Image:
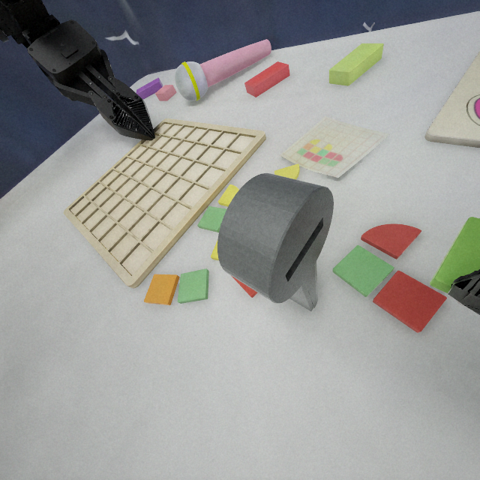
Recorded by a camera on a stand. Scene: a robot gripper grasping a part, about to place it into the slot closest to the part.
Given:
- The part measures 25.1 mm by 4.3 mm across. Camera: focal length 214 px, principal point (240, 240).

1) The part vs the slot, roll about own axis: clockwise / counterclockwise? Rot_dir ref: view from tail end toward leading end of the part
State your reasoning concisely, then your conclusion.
Across its leading end, its midline runs from (430, 282) to (466, 220)
Matched to the slot, that would run from (430, 283) to (467, 218)
So it's rolled about 3° clockwise
=> Clockwise
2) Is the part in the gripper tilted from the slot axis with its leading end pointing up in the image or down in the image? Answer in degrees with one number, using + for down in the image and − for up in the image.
-4
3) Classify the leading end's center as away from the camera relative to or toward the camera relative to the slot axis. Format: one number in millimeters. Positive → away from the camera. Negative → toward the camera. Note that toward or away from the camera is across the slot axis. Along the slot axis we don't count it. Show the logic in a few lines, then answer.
Leading end at (449, 249), slot at (305, 249)
Gap along the axis ≈ 36.1 mm
Pushed straight in, it lands at (328, 212)
Its miss has a component of 6.3 px away from the camera
Scale that way ≈ 0.79 px/mm
Offset = 6.3 / 0.79 = 8.0 mm
=> +8.0
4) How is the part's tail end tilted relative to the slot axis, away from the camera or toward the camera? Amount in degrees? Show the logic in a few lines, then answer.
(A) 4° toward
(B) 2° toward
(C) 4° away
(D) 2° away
If it were straight, the part would be seen about 98° from end-on
It's seen about 94° from end-on
Its tail end leans 98 - 94 = 4° toward the camera, so its leading end points away from the camera
=> A
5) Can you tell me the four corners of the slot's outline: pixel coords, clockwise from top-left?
(322, 216), (323, 226), (287, 282), (285, 275)
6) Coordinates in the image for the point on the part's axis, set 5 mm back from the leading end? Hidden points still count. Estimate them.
(472, 257)
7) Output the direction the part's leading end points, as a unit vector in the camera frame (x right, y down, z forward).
[-0.68, -0.43, 0.59]
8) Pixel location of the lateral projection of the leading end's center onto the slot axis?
(427, 301)
